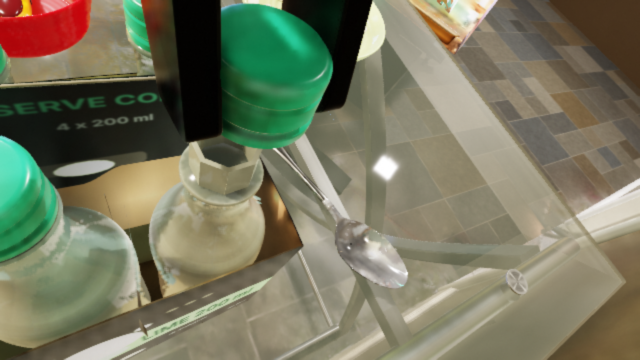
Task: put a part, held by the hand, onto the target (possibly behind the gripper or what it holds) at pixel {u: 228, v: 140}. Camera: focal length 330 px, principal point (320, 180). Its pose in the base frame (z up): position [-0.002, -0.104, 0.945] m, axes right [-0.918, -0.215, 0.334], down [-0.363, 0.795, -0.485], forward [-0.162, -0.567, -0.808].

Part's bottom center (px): (256, 105)
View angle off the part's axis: 44.1 deg
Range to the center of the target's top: 9.7 cm

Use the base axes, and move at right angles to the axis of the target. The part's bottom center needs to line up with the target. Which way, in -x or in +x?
+x

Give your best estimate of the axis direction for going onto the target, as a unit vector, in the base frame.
[0.00, 0.00, -1.00]

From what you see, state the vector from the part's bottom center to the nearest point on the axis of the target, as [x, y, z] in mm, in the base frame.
[5.5, -2.7, 0.0]

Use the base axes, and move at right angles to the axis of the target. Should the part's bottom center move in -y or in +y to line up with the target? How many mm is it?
2.7 mm -y

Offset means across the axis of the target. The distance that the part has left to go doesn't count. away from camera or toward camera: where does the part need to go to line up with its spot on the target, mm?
away from camera, 3.7 mm

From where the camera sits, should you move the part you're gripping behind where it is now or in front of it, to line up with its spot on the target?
Behind

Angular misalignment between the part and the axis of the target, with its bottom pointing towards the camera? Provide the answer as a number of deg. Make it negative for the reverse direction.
1.1
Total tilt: 1.6 deg
